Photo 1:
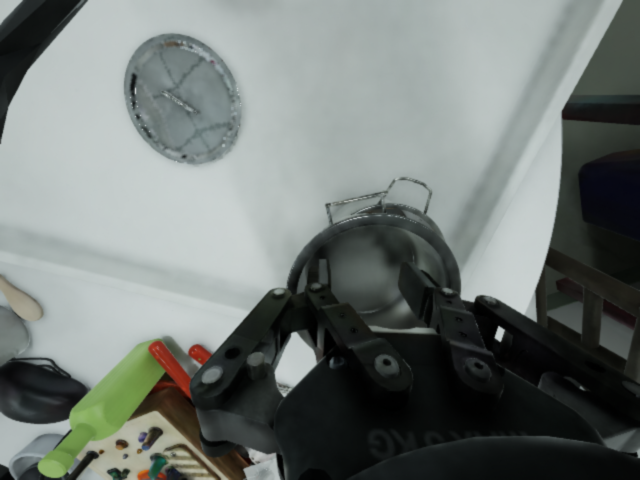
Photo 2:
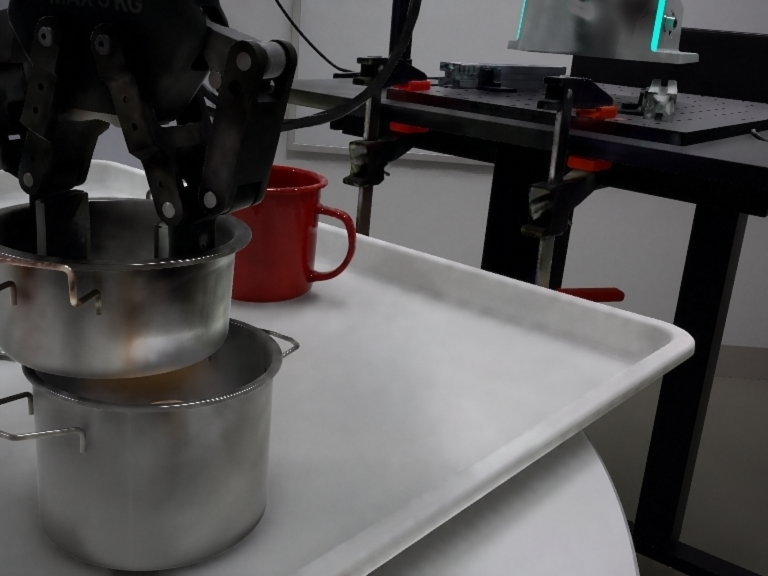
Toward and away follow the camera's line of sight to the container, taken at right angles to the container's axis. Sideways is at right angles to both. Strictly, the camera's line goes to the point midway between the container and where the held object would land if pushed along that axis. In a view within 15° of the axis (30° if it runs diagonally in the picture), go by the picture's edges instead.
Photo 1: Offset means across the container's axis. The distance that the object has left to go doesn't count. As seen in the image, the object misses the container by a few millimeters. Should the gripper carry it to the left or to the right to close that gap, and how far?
To the right, 16.9 mm
